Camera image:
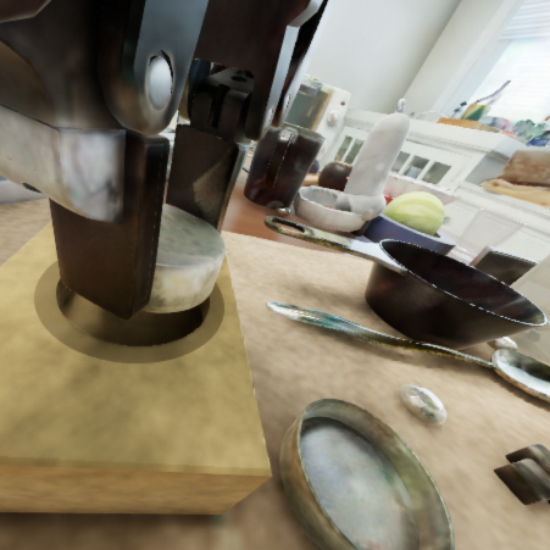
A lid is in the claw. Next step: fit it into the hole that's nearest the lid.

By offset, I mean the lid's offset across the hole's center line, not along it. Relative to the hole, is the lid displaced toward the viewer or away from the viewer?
Away from the viewer
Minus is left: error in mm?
3.5 mm
